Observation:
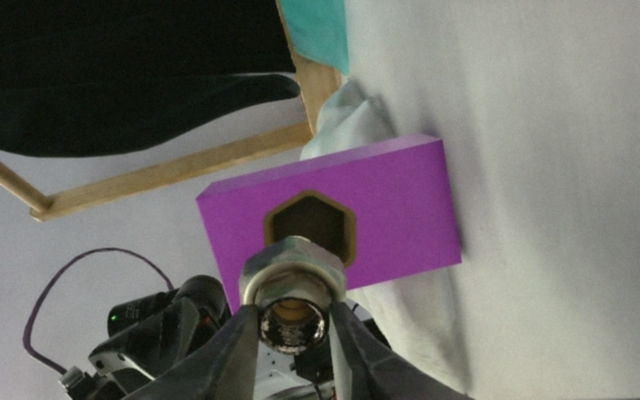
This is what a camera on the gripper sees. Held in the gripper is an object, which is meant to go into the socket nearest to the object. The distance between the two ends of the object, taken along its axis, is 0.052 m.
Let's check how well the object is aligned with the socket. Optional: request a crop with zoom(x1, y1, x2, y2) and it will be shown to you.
zoom(200, 150, 420, 370)
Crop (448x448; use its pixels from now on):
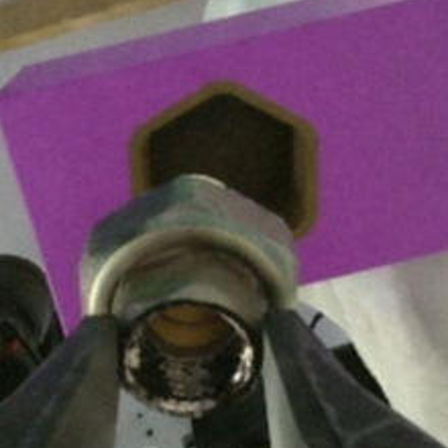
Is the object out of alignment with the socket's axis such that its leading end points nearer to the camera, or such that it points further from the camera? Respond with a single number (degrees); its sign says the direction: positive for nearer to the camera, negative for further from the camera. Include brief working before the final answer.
If it were straight, the object would be seen about 21° from end-on
It's seen about 29° from end-on
Its rear end leans 29 - 21 = 8° further from the camera, so its leading end points nearer to the camera
Answer: 8
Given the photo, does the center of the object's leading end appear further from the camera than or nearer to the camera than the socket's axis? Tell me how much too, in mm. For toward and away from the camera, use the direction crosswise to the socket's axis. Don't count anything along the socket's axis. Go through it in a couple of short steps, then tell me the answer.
Leading end at [193, 211], socket at [224, 181]
Gap along the axis ≈ 27.2 mm
Pushed straight in, it lands at [193, 173]
Its miss has a component of 10.1 px nearer to the camera
Scale that way ≈ 3.68 px/mm
Offset = 10.1 / 3.68 = 2.7 mm
Answer: 2.7 mm nearer
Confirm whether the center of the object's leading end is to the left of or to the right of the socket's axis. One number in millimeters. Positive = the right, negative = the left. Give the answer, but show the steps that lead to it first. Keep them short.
Leading end at [193, 211], socket at [224, 181]
Gap along the axis ≈ 27.2 mm
Pushed straight in, it lands at [193, 173]
Its miss has a component of 30.5 px to the left
Scale that way ≈ 3.88 px/mm
Offset = 30.5 / 3.88 = 7.9 mm
Answer: -7.9
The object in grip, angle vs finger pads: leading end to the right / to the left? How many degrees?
0°
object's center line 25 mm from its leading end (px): [191, 272]
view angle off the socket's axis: 19°
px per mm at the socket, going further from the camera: 3.7
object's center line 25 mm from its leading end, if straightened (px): [193, 257]
